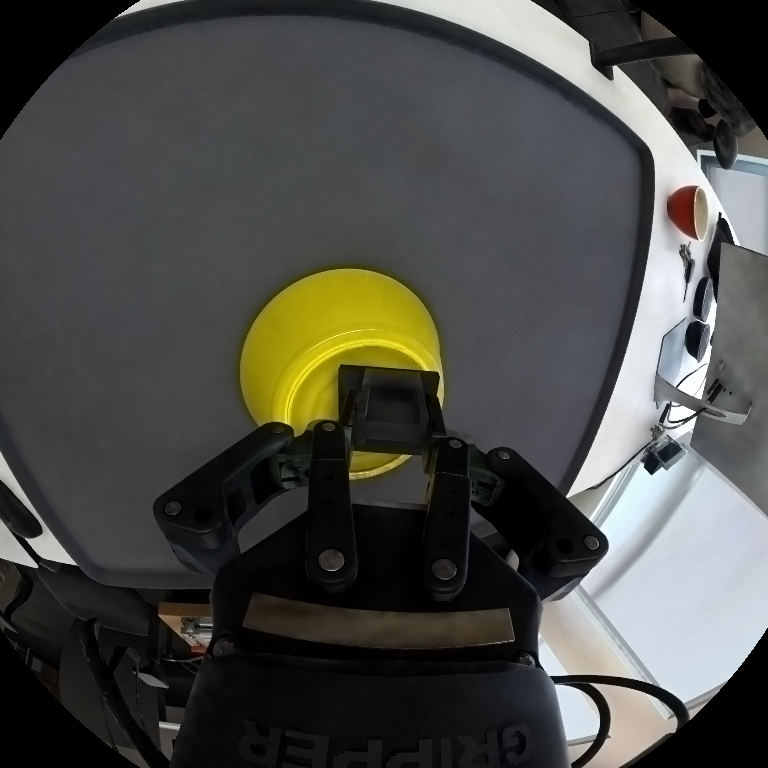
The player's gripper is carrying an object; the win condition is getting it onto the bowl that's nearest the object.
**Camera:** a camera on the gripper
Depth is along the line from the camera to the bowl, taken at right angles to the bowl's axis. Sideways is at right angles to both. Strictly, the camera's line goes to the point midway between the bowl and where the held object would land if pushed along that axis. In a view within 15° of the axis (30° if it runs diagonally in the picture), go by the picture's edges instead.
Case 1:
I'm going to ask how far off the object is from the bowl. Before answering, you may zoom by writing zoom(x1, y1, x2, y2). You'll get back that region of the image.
zoom(170, 200, 530, 560)
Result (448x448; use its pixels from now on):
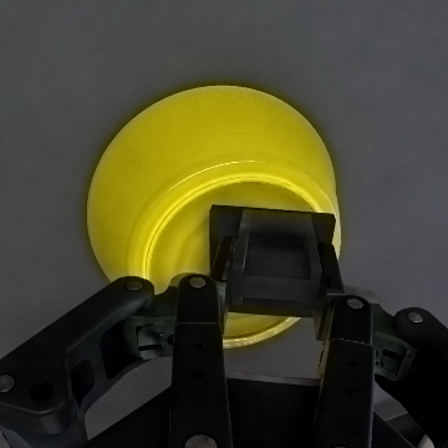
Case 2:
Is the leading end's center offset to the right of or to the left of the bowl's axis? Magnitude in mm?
Right, 12.8 mm
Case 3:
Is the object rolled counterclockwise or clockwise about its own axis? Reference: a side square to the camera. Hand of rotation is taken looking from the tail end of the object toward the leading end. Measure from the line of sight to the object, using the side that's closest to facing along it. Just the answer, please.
Clockwise
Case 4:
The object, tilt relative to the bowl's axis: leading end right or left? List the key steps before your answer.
Leading end at (268, 264)
50 mm back along its center line: (265, 327)
If it were straight, that would be at (307, 326)
The difference has a component of 36.4 px left
At about 2.51 px/mm, that's 36.4 / 2.51 = 14.5 mm
Its tail end leans asin(14.5 / 50) = 17° that way, so its leading end points right
Answer: Right
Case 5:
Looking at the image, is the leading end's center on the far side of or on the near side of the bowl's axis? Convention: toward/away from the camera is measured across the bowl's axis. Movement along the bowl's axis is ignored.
Near side
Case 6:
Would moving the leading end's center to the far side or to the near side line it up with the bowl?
Far side
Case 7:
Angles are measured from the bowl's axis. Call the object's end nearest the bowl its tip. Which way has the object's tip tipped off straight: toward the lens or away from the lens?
Away from the lens, by 10°.
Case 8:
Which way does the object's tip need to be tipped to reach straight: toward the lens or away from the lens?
Toward the lens, by 10°.
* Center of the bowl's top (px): (241, 267)
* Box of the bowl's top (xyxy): [130, 159, 340, 348]
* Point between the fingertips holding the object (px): (275, 260)
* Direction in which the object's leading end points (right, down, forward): [0.02, -0.42, 0.91]
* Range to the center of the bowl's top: 21.2 cm
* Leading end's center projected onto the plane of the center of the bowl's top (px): (259, 249)
